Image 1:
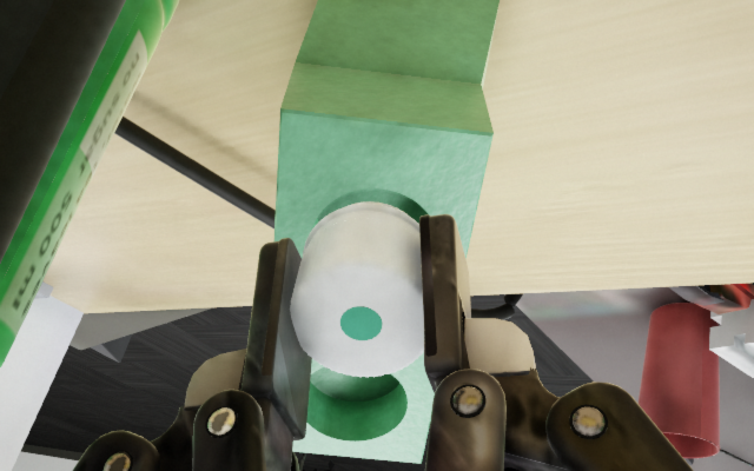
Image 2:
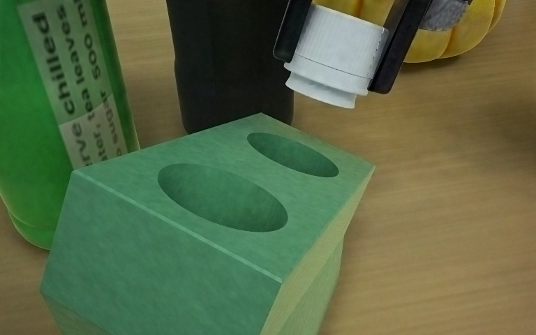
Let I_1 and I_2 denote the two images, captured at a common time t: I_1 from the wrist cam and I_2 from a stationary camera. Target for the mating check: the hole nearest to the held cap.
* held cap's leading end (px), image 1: (371, 249)
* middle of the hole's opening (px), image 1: (374, 244)
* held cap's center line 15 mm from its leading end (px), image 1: (366, 285)
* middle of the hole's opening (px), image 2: (293, 153)
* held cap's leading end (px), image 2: (319, 95)
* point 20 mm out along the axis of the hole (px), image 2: (315, 100)
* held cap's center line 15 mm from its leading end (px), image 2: (334, 54)
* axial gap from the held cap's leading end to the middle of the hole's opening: 0.0199 m
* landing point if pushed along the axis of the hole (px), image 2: (298, 146)
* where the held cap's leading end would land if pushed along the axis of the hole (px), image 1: (373, 206)

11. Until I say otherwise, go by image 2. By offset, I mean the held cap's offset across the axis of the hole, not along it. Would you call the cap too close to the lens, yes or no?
No

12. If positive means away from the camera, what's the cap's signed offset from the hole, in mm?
+11.7 mm

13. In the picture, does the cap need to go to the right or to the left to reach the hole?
It needs to go to the left.

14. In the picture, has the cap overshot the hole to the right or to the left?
It has overshot to the right.

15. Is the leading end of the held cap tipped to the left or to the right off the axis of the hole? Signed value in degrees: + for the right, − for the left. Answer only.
3

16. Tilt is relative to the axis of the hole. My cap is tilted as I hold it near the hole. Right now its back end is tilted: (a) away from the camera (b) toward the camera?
a

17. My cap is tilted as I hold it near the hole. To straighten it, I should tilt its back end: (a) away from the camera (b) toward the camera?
b

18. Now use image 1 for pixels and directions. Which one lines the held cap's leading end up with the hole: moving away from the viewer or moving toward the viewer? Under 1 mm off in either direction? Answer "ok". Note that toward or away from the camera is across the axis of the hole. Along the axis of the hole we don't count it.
away

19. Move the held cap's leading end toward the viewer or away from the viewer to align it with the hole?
away
